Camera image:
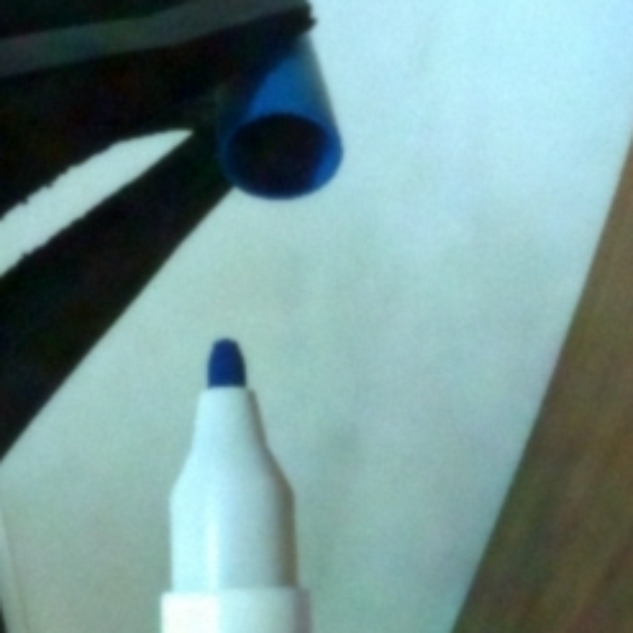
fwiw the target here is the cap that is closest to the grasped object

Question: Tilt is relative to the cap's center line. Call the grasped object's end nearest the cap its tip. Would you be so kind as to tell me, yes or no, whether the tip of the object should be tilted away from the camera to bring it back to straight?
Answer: Yes

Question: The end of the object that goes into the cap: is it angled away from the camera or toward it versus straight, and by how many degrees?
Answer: Toward the camera, 22.0°

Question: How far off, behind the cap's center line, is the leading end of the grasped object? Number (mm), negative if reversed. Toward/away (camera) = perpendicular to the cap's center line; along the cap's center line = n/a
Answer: 3.8

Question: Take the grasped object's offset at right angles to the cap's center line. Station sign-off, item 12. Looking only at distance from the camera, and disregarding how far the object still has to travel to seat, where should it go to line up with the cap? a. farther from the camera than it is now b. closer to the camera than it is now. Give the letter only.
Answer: b

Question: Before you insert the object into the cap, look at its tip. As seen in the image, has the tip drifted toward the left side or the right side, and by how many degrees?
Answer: The right side, 1.5 degrees

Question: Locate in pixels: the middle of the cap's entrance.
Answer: [280, 156]

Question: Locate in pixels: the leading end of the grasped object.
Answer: [225, 337]

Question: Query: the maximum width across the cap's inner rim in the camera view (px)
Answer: 110 px

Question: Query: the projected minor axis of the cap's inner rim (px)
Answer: 82 px

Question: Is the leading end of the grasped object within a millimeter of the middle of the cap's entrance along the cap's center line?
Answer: no

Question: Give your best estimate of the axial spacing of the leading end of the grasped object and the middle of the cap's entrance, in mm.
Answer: 28.3 mm

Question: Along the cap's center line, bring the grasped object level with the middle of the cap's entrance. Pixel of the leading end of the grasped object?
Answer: [217, 183]
